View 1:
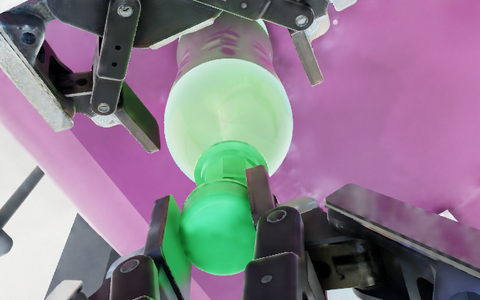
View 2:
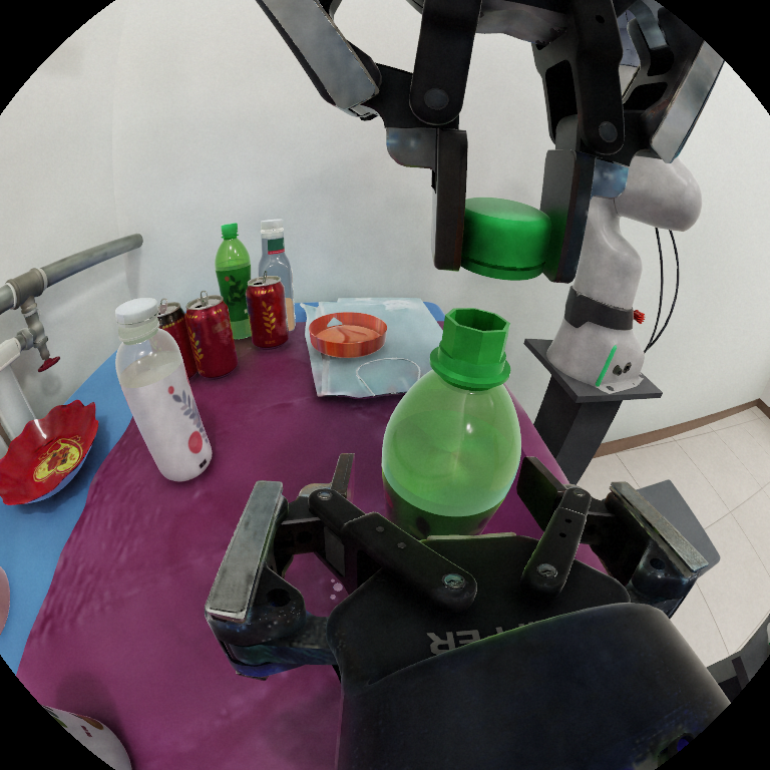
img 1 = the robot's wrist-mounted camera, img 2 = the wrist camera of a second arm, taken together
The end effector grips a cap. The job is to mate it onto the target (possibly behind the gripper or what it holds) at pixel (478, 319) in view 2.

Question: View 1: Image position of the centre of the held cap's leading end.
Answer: (223, 218)
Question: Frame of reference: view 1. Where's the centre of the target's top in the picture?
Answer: (232, 198)
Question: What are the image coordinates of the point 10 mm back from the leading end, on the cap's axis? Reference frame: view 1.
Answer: (223, 229)
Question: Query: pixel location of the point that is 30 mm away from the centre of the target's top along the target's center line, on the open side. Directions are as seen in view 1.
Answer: (235, 246)
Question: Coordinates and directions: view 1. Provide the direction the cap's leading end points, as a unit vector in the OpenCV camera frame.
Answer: [-0.03, -0.26, 0.96]
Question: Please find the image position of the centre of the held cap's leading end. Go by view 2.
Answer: (497, 257)
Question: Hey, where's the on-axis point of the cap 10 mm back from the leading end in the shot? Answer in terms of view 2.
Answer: (501, 228)
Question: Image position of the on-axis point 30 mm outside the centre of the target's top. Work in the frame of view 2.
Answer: (490, 237)
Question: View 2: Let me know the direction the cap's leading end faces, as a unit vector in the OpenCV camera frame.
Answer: [0.06, 0.68, 0.73]
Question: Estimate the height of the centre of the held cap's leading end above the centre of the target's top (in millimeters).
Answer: 25 mm
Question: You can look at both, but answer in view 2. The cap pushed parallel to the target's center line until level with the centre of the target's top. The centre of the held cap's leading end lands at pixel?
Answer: (485, 329)
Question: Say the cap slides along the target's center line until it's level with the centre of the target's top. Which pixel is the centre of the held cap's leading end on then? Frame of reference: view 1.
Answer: (222, 180)
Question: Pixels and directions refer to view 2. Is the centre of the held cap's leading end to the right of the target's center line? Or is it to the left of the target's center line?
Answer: Right
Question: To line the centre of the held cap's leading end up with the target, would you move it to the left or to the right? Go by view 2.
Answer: Left
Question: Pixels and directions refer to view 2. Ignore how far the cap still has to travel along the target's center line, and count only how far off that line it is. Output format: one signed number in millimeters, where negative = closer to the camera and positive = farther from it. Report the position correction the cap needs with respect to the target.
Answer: 9
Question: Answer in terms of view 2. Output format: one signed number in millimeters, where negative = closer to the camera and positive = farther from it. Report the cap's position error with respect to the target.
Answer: -9
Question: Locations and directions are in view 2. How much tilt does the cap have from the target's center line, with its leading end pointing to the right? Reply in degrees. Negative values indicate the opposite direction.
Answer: 1
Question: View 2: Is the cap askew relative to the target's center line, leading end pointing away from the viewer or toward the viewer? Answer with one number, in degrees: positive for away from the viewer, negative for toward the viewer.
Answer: 14
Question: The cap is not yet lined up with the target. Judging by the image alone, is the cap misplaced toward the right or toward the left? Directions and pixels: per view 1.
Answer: Toward the left
